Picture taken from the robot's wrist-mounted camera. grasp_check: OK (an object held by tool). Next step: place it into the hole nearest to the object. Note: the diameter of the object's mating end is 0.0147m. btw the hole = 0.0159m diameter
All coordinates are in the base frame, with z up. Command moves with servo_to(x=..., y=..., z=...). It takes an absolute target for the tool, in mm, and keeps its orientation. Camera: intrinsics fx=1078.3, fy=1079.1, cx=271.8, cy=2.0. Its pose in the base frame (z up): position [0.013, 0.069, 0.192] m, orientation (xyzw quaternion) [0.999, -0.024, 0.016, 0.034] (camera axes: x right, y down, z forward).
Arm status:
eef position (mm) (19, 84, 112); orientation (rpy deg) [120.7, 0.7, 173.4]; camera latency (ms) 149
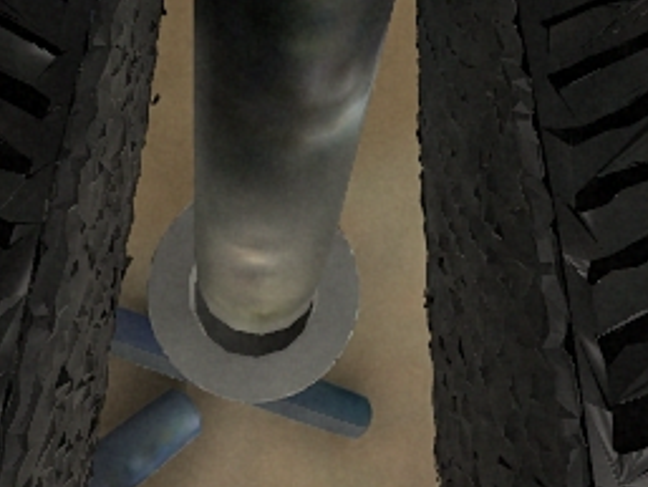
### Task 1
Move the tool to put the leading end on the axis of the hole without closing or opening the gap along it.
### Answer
servo_to(x=19, y=84, z=112)
